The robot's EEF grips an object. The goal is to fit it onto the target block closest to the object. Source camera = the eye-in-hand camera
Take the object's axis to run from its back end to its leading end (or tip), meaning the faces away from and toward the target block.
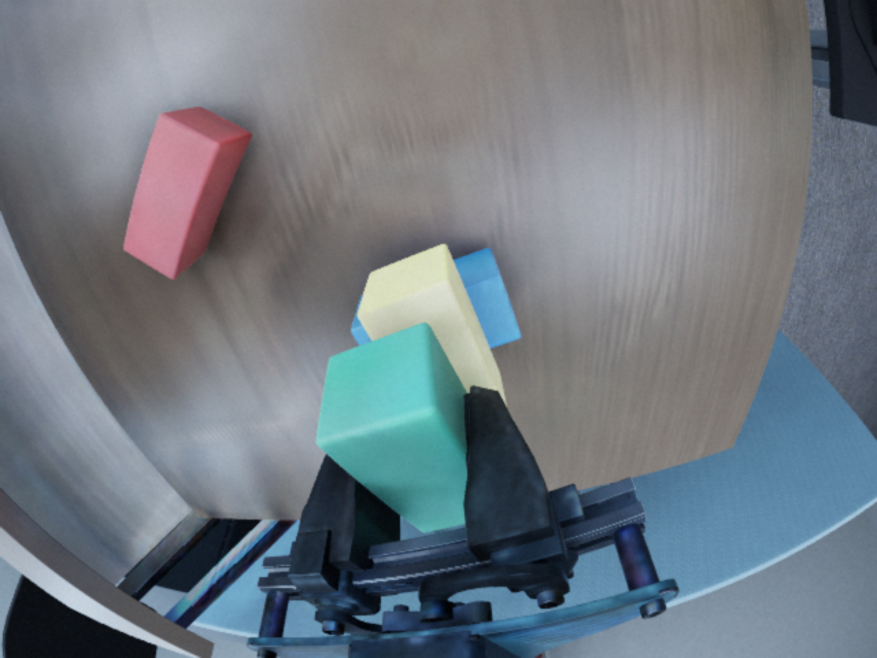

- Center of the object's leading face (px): [421, 404]
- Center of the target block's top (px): [441, 376]
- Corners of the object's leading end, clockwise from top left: [327, 355], [427, 317], [494, 440], [418, 462]
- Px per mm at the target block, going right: 3.1
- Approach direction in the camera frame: [-0.01, -0.55, 0.84]
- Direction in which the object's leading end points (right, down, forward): [-0.08, -0.64, 0.77]
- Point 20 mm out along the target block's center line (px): [442, 422]
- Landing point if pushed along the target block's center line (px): [422, 387]
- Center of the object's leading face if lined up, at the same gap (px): [442, 393]
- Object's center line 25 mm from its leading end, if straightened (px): [420, 468]
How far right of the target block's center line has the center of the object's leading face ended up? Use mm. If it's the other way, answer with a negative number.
-6.3
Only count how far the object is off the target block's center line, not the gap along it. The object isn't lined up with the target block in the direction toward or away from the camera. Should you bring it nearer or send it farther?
Nearer
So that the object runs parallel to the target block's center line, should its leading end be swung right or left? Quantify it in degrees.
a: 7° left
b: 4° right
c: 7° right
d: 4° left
b
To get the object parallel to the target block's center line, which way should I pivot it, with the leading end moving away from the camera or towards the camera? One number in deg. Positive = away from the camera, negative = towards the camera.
6
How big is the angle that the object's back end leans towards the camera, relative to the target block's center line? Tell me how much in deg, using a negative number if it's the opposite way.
-6
